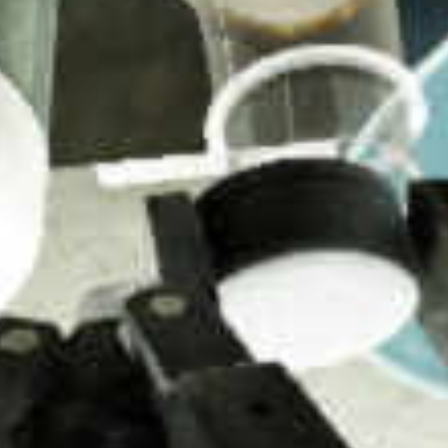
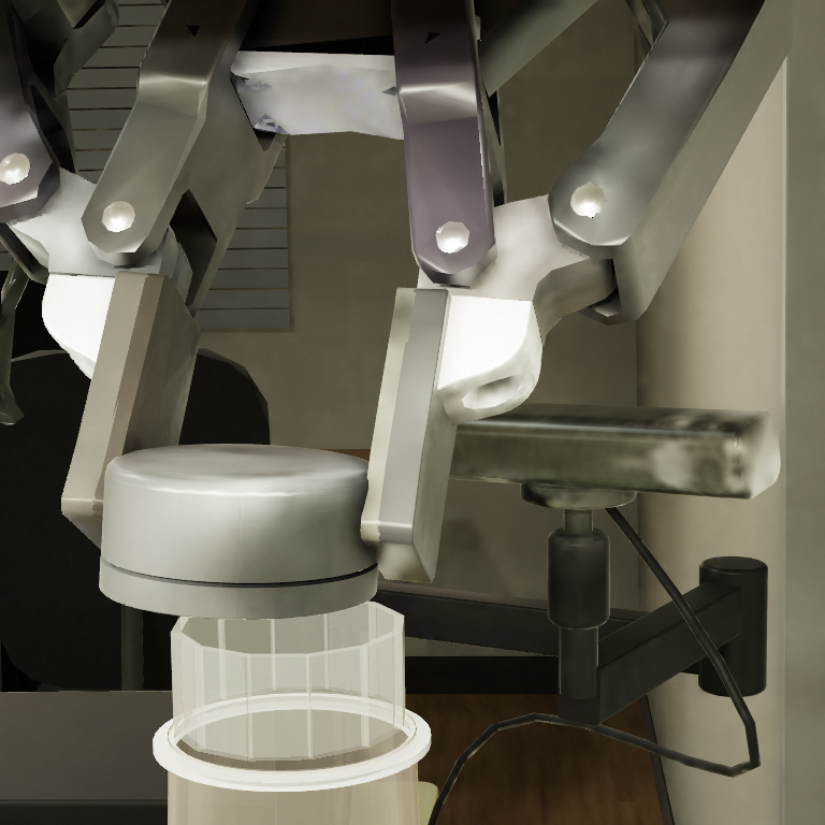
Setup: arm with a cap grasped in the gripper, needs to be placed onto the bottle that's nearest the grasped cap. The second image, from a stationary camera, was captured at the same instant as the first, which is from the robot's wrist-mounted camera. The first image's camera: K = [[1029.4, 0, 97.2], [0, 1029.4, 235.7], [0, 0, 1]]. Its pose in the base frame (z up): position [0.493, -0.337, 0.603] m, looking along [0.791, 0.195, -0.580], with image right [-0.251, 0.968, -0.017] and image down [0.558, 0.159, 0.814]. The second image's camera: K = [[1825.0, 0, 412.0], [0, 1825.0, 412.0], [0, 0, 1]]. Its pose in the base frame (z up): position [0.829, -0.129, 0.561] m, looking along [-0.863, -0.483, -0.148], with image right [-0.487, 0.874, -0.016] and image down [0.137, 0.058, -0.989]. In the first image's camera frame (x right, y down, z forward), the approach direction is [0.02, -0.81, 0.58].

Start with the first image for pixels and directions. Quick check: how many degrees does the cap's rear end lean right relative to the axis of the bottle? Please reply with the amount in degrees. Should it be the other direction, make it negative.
+4.3
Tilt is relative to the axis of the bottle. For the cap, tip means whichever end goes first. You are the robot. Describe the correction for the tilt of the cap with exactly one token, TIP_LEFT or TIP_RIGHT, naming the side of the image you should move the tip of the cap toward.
TIP_RIGHT
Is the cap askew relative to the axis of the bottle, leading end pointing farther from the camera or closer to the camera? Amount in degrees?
1.3 degrees farther
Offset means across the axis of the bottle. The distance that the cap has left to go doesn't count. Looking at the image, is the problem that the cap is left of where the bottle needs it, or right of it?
It's left of it.
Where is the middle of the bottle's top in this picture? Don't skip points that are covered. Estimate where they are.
(323, 198)
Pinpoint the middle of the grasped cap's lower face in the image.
(287, 227)
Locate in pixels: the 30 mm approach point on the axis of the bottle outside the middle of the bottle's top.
(344, 350)
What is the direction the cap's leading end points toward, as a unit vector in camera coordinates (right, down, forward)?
[-0.05, -0.79, 0.61]
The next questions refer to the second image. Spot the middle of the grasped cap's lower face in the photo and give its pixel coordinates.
(239, 590)
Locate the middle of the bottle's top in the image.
(288, 623)
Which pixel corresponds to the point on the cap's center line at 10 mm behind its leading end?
(242, 519)
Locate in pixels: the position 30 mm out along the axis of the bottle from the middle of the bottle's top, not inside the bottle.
(283, 411)
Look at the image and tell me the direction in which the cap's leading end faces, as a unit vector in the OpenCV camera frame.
[-0.06, 0.99, 0.13]
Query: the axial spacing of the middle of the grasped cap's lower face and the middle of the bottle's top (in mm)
5
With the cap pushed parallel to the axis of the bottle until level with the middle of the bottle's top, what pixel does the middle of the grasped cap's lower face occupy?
(240, 624)
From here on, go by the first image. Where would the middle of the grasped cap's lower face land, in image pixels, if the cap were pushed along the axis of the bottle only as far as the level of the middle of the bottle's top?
(284, 204)
